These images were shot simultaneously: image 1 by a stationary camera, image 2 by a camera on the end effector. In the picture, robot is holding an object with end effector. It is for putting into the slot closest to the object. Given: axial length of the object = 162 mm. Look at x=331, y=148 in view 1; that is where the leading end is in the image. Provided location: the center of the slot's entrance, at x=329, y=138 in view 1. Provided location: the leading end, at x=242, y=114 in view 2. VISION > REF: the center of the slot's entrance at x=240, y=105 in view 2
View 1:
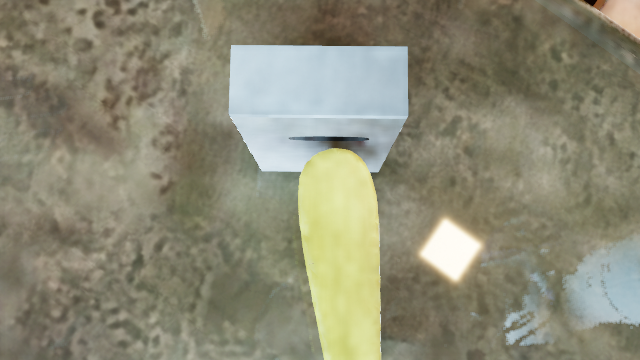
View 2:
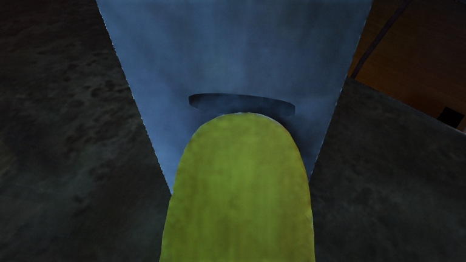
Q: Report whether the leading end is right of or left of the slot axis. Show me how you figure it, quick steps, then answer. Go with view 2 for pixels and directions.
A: Leading end at x=242, y=114, slot at x=240, y=105
Gap along the axis ≈ 2.9 mm
Pushed straight in, it lands at x=243, y=105
Its miss has a component of 3.1 px right
Scale that way ≈ 4.66 px/mm
Offset = 3.1 / 4.66 = 0.7 mm
=> right
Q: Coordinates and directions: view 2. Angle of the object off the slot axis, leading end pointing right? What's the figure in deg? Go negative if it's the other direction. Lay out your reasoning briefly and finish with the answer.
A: Leading end at x=242, y=114
20 mm back along its center line: x=241, y=205
If it were straight, that would be at x=224, y=202
The difference has a component of 17.2 px right
At about 6.35 px/mm, that's 17.2 / 6.35 = 2.7 mm
Its back end leans asin(2.7 / 20) = 8° that way, so its leading end points left
=> -8
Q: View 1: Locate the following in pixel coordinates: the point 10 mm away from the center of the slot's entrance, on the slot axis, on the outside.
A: x=328, y=173
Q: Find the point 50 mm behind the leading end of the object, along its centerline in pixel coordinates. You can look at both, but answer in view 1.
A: x=354, y=326
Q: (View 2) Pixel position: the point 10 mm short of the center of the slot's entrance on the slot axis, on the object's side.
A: x=233, y=140
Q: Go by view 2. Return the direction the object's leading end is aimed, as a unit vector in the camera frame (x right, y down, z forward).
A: [0.03, -0.76, 0.65]
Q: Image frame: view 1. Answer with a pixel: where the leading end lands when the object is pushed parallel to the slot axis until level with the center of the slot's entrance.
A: x=331, y=138
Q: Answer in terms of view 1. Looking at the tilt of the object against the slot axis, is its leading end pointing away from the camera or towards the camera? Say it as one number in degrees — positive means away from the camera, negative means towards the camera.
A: -1
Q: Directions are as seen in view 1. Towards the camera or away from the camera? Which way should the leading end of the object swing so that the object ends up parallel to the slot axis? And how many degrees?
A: away, 1 degree
